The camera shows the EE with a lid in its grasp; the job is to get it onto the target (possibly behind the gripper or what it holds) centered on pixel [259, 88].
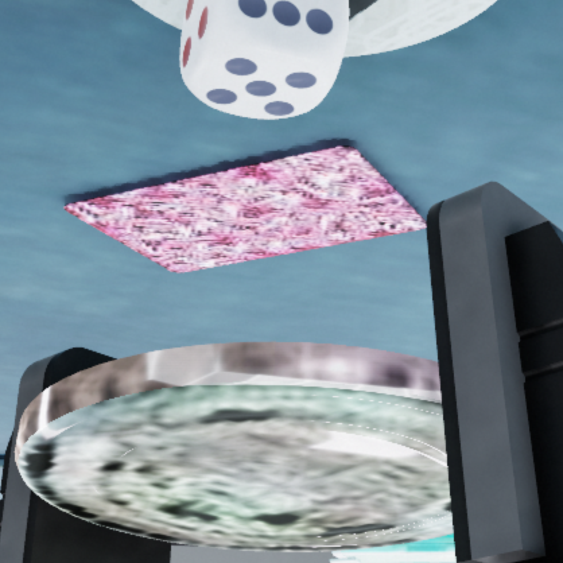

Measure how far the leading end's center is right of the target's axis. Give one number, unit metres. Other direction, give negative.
0.0046
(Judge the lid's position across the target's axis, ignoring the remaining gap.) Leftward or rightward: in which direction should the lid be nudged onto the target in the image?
Leftward
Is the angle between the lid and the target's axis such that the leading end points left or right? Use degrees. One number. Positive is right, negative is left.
1.2
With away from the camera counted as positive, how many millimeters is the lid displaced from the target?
9.3 mm
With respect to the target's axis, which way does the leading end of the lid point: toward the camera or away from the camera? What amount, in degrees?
Away, 8.1°
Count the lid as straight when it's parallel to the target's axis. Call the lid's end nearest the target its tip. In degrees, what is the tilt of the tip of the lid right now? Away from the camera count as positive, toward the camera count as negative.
+8.1°
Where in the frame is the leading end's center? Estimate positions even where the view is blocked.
(287, 452)
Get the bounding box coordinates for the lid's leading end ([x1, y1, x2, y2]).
[19, 341, 545, 525]
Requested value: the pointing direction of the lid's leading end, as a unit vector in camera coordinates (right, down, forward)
[-0.01, -0.84, 0.53]
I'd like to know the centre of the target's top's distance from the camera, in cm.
13.5 cm
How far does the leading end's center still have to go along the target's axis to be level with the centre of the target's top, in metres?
0.0431 m
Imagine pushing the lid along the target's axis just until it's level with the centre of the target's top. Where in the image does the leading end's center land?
(294, 125)
